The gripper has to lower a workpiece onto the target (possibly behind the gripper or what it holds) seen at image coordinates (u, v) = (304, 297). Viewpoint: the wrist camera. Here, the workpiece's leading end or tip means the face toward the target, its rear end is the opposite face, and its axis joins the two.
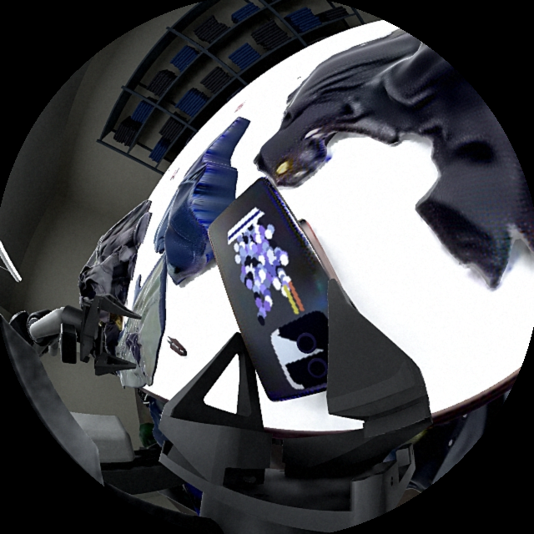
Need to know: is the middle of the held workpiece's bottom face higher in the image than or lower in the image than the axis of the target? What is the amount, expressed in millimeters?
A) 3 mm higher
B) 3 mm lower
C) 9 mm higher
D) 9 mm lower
A
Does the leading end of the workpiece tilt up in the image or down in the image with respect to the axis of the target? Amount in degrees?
up, 7°
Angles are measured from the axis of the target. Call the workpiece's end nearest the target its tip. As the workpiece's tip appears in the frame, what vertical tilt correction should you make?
Tip tilted down
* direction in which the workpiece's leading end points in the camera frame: [0.56, 0.13, 0.82]
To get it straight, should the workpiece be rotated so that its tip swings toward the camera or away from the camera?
Toward the camera
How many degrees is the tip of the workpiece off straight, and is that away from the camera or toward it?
8°, away from the camera
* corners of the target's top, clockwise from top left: (256, 250), (303, 215), (374, 367), (299, 391)
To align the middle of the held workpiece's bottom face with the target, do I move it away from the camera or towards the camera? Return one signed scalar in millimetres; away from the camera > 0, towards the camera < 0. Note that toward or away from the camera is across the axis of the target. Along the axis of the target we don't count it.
0
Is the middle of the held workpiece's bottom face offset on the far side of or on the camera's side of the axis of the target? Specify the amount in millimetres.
0 mm
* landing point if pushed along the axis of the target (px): (305, 294)
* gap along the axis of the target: 49 mm
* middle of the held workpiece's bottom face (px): (273, 283)
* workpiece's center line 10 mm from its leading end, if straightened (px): (264, 280)
